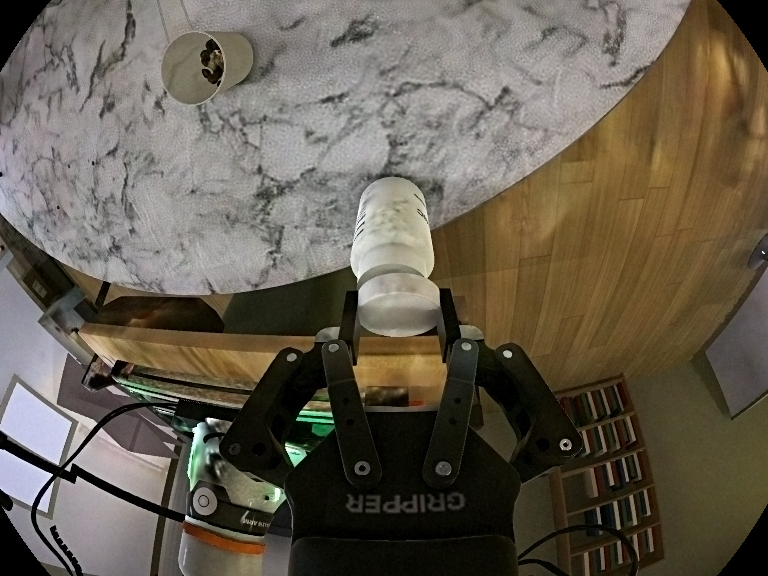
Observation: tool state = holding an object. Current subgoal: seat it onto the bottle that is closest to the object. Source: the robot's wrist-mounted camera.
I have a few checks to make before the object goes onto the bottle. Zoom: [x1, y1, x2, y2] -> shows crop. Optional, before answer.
[300, 220, 450, 370]
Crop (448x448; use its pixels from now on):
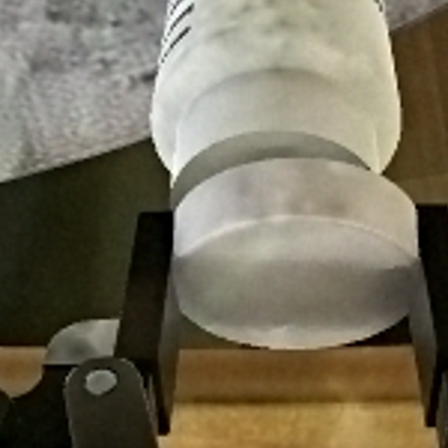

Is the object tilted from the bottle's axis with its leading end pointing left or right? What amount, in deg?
0 degrees

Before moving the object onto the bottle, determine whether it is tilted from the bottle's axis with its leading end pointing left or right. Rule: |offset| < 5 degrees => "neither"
neither

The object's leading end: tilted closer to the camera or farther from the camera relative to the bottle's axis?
closer

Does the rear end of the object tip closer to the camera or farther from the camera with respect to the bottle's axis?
farther

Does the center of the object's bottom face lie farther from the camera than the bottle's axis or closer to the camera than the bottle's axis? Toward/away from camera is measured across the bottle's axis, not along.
farther
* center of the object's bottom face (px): [295, 234]
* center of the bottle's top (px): [276, 210]
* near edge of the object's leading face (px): [296, 155]
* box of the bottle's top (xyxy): [170, 130, 383, 277]
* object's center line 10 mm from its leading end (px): [296, 279]
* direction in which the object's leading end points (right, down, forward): [0.02, -0.81, 0.59]
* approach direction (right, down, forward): [0.02, -0.72, 0.69]
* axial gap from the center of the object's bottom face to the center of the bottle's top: 4.0 mm
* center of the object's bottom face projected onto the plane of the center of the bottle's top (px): [295, 218]
